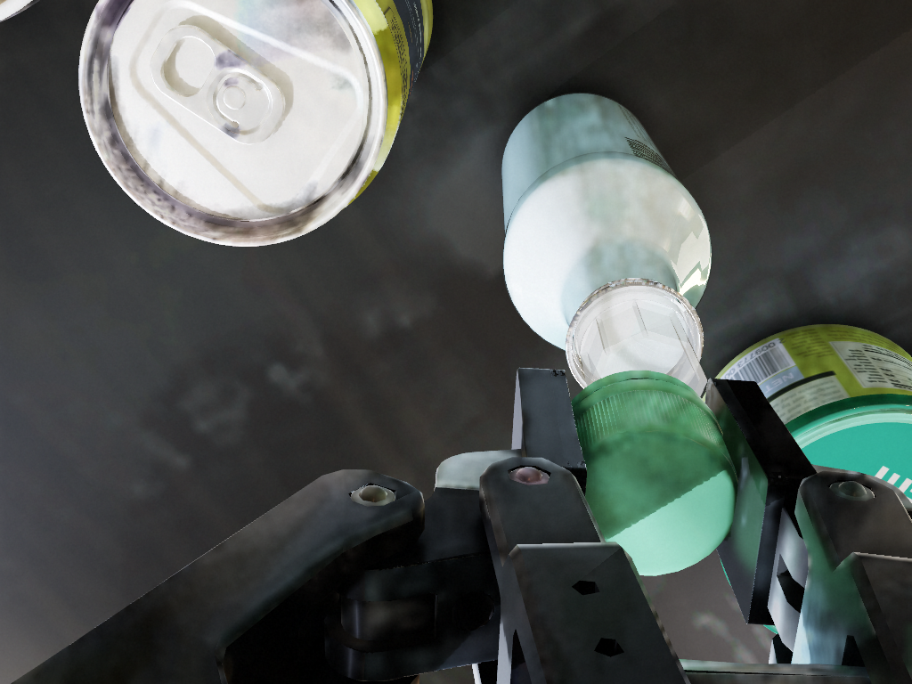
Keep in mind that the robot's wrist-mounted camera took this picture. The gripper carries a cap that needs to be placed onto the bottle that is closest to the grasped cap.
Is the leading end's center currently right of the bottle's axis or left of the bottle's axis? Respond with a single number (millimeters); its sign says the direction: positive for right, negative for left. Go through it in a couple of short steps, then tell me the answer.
Leading end at [634, 441], bottle at [647, 385]
Gap along the axis ≈ 22.1 mm
Pushed straight on, it lands at [618, 380]
Its miss has a component of 26.6 px left
Scale that way ≈ 5.75 px/mm
Offset = 26.6 / 5.75 = 4.6 mm
So: -4.6
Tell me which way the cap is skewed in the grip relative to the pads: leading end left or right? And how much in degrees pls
0°
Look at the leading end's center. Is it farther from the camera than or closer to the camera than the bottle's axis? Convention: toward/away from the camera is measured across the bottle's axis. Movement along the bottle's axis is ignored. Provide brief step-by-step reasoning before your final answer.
Leading end at [634, 441], bottle at [647, 385]
Gap along the axis ≈ 22.1 mm
Pushed straight on, it lands at [618, 380]
Its miss has a component of 11.9 px closer to the camera
Scale that way ≈ 5.11 px/mm
Offset = 11.9 / 5.11 = 2.3 mm
So: Closer
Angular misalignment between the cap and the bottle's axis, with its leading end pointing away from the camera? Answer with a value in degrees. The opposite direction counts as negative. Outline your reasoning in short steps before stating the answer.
Leading end at [634, 441]
10 mm back along its center line: [643, 473]
If it were straight, that would be at [643, 473]
The difference has a component of 0.2 px farther from the camera
At about 5.86 px/mm, that's 0.2 / 5.86 = 0.0 mm
Its rear end leans asin(0.0 / 10) = 0° that way
So: 0
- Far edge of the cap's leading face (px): [654, 505]
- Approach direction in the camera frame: [0.03, -0.39, 0.92]
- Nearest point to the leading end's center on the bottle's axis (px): [666, 445]
